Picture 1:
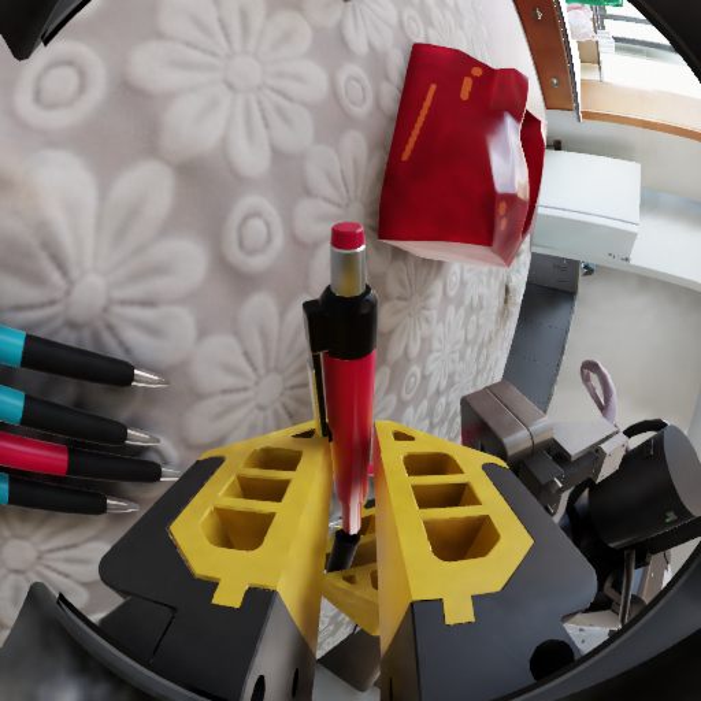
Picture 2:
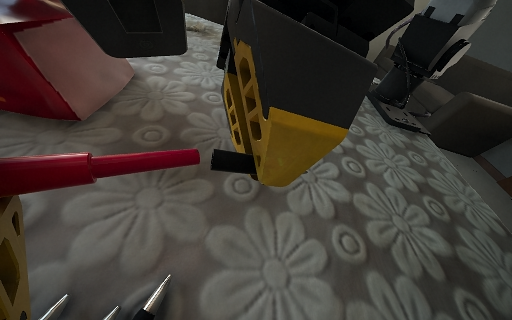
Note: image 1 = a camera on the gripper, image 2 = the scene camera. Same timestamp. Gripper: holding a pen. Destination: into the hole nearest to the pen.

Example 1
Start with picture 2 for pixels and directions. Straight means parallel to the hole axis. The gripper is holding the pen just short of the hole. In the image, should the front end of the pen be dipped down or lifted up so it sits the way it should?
down

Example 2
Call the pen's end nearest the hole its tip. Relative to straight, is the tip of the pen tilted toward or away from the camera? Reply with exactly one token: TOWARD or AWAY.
AWAY

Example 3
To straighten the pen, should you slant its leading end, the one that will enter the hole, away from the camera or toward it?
toward
